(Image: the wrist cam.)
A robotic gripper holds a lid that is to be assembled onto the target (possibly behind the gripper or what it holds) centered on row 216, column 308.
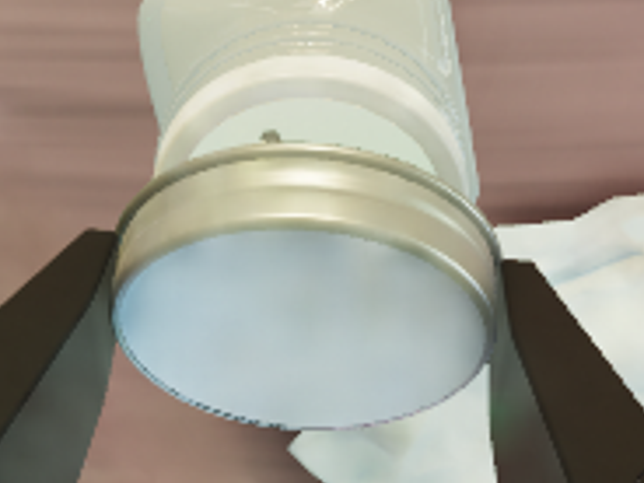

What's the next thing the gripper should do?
Tilt the lid's rear end 17.1° closer to the camera, pivoting on its leading end. Then push it straight on.
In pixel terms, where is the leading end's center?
[307, 265]
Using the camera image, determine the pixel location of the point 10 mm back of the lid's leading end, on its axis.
[302, 336]
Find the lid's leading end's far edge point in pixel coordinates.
[305, 367]
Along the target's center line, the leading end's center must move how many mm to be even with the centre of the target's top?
10.0 mm
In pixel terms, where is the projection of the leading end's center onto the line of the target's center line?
[306, 264]
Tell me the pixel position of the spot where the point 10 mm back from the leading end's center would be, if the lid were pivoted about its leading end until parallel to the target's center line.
[305, 318]
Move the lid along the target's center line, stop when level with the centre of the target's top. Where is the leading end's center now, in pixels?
[309, 216]
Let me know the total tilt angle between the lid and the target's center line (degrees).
17.2°
